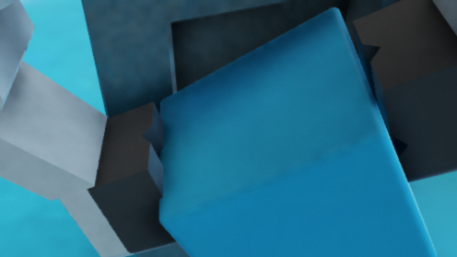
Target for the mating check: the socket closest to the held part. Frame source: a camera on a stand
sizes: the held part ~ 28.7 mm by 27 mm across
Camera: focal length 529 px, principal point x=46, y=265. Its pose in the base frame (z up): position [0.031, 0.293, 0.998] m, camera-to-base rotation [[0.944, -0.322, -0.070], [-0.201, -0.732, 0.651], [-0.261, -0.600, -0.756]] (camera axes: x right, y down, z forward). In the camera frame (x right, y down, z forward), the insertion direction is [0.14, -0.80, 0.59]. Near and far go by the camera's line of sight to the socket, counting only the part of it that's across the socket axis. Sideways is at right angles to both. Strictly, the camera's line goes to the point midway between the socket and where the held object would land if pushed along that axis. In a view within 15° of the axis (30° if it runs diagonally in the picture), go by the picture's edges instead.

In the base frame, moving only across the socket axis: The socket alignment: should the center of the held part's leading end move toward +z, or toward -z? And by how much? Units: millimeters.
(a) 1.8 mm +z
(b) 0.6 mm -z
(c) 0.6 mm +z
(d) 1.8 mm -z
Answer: a
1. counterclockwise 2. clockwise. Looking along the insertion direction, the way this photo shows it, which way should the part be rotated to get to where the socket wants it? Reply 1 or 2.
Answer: 2
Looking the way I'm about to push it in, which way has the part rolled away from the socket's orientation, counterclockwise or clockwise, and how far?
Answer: Counterclockwise, 24.6°.
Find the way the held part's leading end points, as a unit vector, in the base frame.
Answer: [0.34, 0.94, -0.01]
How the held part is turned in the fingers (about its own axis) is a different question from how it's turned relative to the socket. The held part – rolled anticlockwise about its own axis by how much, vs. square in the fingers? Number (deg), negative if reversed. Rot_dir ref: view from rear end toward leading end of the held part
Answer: +7.7
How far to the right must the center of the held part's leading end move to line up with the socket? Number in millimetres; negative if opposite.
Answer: -0.3
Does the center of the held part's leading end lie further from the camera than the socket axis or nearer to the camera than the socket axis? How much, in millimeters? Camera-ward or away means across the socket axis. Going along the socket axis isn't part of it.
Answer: 1.9 mm further
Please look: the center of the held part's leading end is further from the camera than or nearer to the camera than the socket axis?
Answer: Further
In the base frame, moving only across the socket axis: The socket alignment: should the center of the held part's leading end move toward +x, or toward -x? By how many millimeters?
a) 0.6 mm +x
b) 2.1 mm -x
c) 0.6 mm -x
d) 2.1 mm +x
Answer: c
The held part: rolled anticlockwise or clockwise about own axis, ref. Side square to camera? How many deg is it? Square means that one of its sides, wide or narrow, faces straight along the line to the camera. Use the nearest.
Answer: 13.4 deg anticlockwise
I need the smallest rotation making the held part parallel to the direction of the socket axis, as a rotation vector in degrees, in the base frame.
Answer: [1, 0, 0]
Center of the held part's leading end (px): x=272, y=115
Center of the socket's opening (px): x=265, y=86
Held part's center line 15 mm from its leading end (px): x=283, y=174
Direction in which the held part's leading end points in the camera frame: [0.14, -0.79, 0.60]
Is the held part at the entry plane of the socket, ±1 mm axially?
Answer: No
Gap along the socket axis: 5.7 mm
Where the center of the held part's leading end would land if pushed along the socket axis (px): x=268, y=94
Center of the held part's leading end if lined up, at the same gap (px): x=268, y=106
